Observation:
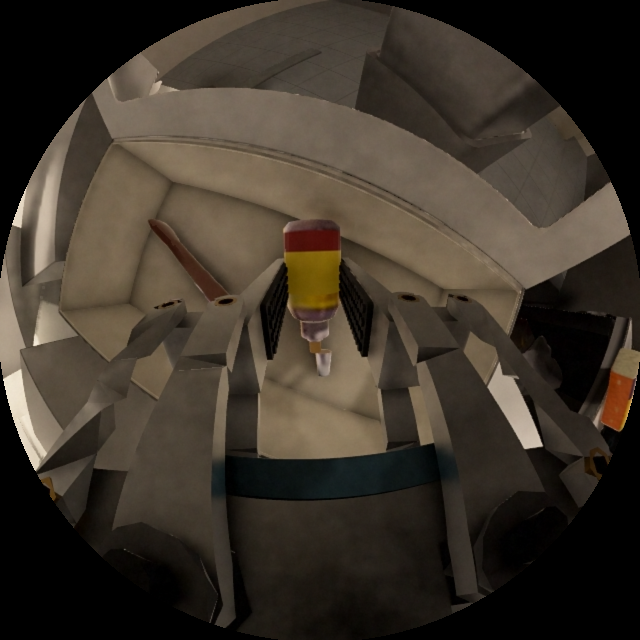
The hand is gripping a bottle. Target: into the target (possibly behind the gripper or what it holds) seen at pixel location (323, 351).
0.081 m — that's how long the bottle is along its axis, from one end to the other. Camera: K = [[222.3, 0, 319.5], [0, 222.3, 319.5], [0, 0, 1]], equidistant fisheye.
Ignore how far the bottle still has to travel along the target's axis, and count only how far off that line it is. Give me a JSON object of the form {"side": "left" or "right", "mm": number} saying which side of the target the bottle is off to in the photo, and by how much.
{"side": "left", "mm": 5}

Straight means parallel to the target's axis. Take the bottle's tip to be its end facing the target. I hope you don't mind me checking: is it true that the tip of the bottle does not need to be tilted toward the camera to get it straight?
No
